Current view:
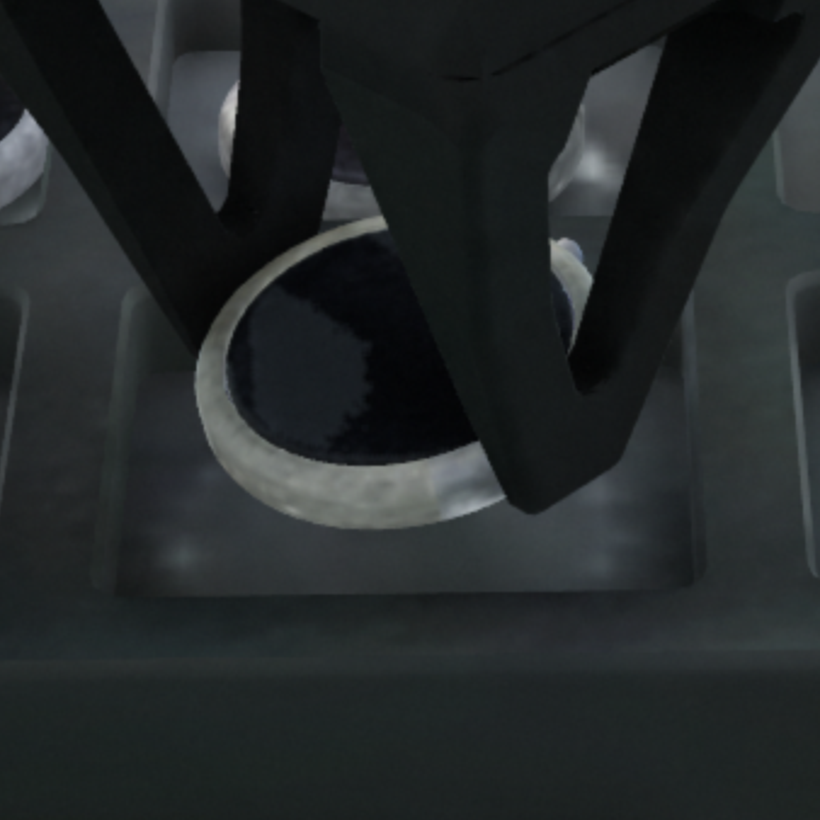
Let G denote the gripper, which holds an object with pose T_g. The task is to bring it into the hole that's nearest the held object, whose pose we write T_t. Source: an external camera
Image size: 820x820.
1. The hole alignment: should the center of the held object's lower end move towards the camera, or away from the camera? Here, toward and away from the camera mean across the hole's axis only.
away
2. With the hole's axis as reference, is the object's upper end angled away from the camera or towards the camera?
towards
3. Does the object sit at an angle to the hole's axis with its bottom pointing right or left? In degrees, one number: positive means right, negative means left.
9
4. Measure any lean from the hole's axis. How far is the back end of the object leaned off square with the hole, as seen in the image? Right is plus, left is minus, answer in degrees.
-9°
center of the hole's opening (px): [403, 427]
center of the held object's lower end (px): [410, 394]
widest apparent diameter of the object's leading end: 407 px
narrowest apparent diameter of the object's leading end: 272 px
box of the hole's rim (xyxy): [90, 273, 705, 596]
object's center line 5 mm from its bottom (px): [402, 360]
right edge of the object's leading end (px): [611, 364]
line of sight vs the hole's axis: 56°
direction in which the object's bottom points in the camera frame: [0.16, 0.73, 0.67]
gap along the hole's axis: 0.86 cm
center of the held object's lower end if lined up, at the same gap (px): [400, 363]
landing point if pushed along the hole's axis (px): [413, 458]
